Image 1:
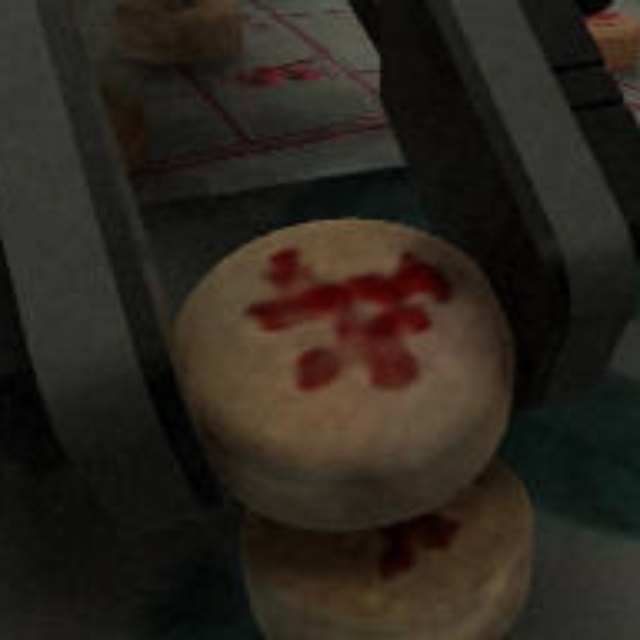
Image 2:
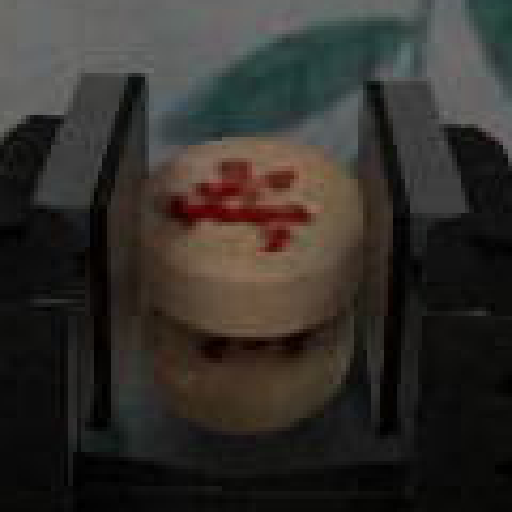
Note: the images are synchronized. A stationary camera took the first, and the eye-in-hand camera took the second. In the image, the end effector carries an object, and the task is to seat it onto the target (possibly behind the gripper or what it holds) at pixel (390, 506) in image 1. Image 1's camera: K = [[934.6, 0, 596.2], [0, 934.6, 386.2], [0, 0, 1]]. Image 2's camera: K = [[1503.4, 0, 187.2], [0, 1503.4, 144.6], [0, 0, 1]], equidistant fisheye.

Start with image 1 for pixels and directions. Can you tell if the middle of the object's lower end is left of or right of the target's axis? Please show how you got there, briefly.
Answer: Bottom at (356, 403), target at (390, 506)
Gap along the axis ≈ 10.0 mm
Pushed straight on, it lands at (363, 496)
Its miss has a component of 26.3 px left
Scale that way ≈ 11.87 px/mm
Offset = 26.3 / 11.87 = 2.2 mm
Answer: Left
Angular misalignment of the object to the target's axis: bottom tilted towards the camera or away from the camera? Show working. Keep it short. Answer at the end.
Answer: If it were straight, the object would be seen about 54° from end-on
It's seen about 37° from end-on
Its top leans 54 - 37 = 17° towards the camera, so its bottom points away from the camera
Answer: Away
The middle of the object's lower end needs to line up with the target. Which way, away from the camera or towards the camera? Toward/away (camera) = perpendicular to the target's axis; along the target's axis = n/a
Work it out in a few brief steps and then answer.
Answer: Image 1: bottom at (356, 403), target at (390, 506)
Image 2: bottom at (250, 268), target at (243, 304)
Let g be the gap along the axis, d the offset away from image 1's camera, and s the offset to the right in image 1
s ≈ -2.2 mm
In image 1 it looks 8.5 mm out along the axis: 0.74 g + 0.67 d + 0.01 s = 8.5
In image 2 it looks 3.6 mm out along the axis: 0.56 g - 0.77 d + 0.32 s = 3.6
Solving: g = 10.0 mm, d = 1.7 mm
Answer: Towards
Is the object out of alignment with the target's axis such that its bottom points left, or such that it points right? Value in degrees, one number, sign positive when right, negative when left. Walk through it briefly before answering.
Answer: Bottom at (356, 403)
10 mm back along its center line: (346, 321)
If it were straight, that would be at (348, 295)
The difference has a component of 3.9 px left
At about 14.0 px/mm, that's 3.9 / 14.0 = 0.3 mm
Its top leans asin(0.3 / 10) = 2° that way, so its bottom points right
Answer: 2
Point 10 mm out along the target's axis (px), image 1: (385, 413)
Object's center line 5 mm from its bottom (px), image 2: (251, 232)
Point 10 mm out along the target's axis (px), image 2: (234, 253)
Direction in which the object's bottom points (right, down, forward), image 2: [0.01, 0.83, 0.56]
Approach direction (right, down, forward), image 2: [0.12, 0.63, 0.76]
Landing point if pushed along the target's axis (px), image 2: (258, 319)
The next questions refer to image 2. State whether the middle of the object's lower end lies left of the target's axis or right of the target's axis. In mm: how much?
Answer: Right, 1.4 mm
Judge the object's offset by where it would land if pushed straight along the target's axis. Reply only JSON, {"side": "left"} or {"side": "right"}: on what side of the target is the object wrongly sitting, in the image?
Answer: {"side": "right"}
